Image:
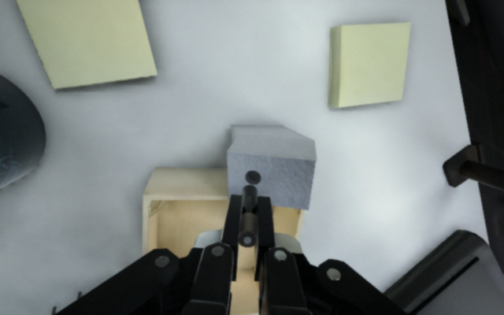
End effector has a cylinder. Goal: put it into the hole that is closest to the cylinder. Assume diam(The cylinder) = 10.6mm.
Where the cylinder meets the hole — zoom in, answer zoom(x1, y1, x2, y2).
zoom(200, 150, 300, 250)
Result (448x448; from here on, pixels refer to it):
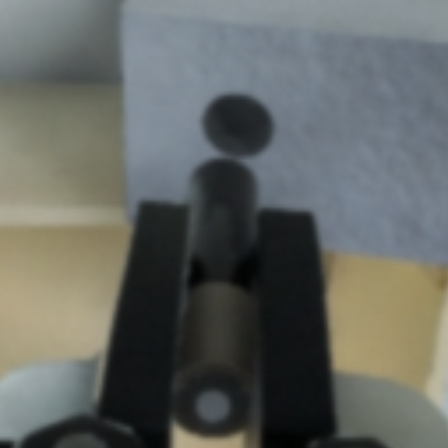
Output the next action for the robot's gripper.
Swing the cylinder's rear end 9° left and 5° away from the camera, pivoting on its leading end. Shift the cylinder 1.2 mm left and 3.0 mm toward the camera. Then guide it straight in.
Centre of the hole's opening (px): (237, 126)
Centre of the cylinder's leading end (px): (222, 189)
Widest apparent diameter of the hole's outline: 73 px
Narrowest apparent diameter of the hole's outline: 62 px
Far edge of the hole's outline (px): (226, 154)
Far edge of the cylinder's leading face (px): (212, 218)
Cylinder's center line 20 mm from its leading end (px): (219, 271)
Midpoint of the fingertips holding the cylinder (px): (217, 272)
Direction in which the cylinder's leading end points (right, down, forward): [0.02, -0.39, 0.92]
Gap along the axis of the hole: 12.8 mm
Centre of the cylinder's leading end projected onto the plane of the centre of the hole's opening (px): (239, 144)
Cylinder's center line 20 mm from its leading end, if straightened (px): (191, 273)
